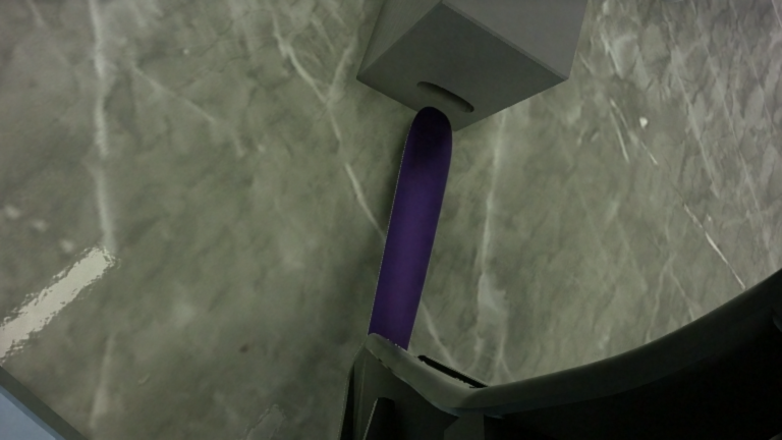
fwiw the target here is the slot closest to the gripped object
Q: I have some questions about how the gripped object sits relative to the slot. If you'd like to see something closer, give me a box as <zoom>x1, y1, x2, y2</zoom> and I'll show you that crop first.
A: <zoom>360, 40, 610, 290</zoom>
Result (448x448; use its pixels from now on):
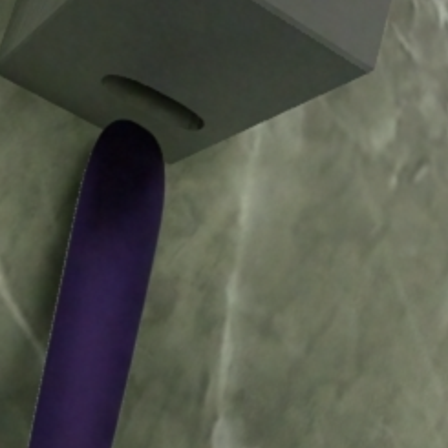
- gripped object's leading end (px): (137, 127)
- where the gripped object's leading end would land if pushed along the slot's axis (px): (143, 106)
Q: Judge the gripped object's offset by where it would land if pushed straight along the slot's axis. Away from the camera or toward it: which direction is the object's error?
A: Away from the camera.
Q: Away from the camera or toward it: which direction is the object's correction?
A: Toward the camera.
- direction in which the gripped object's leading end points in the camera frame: [0.21, -0.87, 0.45]
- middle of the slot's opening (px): (153, 103)
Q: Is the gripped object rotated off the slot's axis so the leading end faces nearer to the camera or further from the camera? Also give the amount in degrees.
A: further, 12 degrees
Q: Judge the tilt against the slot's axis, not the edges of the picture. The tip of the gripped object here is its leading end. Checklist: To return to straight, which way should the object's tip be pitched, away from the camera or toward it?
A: The tip should be pitched 12° toward the camera.
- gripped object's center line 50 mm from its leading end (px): (86, 356)
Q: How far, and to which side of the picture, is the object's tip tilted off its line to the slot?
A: 4° to the left
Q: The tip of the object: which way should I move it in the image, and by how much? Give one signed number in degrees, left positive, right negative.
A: -4°
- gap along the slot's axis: 4.6 mm
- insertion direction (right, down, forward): [0.29, -0.92, 0.25]
